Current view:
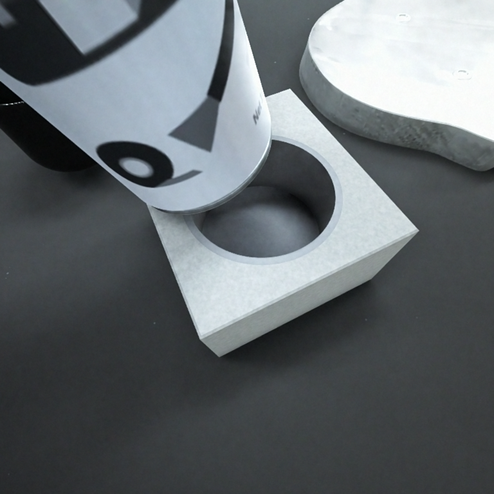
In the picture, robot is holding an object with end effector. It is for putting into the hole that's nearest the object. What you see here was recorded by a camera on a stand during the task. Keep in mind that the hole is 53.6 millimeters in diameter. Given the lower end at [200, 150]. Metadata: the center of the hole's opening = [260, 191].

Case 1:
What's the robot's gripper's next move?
Swing the object's back end 16 degrees right and 2 degrees farther from the camera, pivoting on its lower end. Shift the object 20 mm right and 13 mm closer to the camera. Then guide it straight in.
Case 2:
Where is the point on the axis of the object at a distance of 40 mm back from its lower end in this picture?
[122, 30]
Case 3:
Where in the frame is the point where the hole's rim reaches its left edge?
[187, 199]
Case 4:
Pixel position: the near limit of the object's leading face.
[205, 212]
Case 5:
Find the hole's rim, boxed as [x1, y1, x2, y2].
[188, 138, 335, 257]
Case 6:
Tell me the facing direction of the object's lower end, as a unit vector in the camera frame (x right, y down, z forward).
[0.30, 0.38, 0.88]
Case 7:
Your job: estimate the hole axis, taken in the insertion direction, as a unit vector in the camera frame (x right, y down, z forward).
[0.03, 0.46, 0.89]
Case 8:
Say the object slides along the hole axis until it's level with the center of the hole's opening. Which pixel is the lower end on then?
[205, 171]
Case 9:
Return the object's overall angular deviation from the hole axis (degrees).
16 degrees
